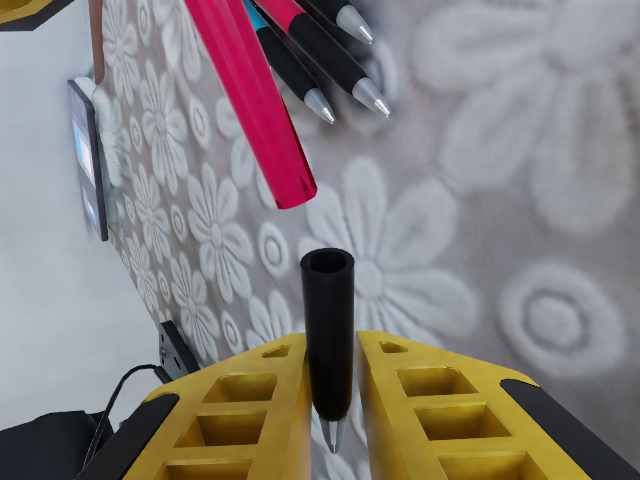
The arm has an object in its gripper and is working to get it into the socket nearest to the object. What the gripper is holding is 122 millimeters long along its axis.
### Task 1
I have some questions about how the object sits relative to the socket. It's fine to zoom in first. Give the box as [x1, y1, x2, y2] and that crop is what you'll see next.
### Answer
[100, 0, 420, 320]
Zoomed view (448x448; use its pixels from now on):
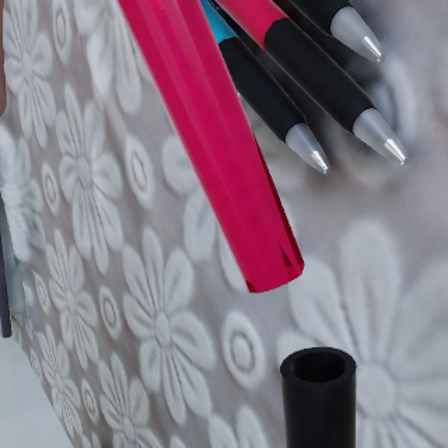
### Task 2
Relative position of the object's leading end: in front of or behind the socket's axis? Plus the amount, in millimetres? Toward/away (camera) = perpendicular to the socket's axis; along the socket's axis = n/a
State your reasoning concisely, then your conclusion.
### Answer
Leading end at (278, 278), socket at (319, 366)
Gap along the axis ≈ 13.9 mm
Pushed straight in, it lands at (284, 378)
Its miss has a component of 10.7 px toward the viewer
Scale that way ≈ 4.07 px/mm
Offset = 10.7 / 4.07 = 2.6 mm
So: 2.6 mm in front
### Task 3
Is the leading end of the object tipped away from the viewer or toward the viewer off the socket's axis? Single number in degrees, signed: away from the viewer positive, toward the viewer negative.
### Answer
-7
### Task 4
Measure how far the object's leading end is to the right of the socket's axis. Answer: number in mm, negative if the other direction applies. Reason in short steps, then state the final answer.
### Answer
Leading end at (278, 278), socket at (319, 366)
Gap along the axis ≈ 13.9 mm
Pushed straight in, it lands at (284, 378)
Its miss has a component of 35.1 px to the left
Scale that way ≈ 7.66 px/mm
Offset = 35.1 / 7.66 = 4.6 mm
So: -4.6
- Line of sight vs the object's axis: 76°
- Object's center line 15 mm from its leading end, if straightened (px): (269, 145)
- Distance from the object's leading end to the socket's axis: 5.3 mm
